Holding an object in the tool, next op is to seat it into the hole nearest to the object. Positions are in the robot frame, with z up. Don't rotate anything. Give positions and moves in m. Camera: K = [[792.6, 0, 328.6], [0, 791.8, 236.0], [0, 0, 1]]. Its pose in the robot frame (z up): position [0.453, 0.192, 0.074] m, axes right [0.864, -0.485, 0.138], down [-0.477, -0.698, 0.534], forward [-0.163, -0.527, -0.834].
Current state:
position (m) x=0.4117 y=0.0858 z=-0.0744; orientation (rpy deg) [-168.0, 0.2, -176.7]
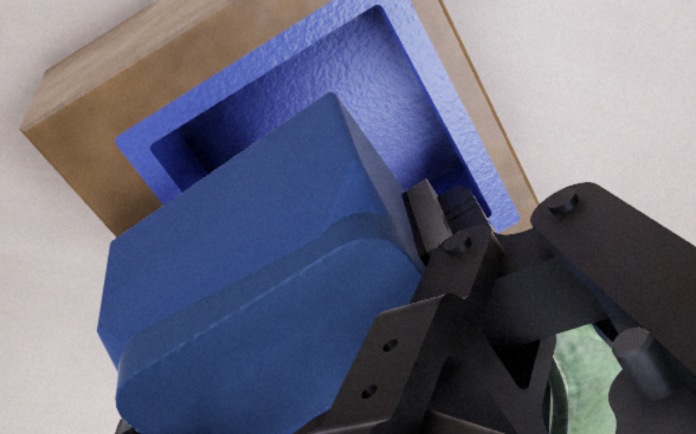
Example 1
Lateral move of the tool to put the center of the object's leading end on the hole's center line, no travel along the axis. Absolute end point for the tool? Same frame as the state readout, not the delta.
x=0.4268 y=0.0919 z=-0.0744

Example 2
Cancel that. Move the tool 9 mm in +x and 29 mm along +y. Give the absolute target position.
x=0.4207 y=0.1148 z=-0.0744
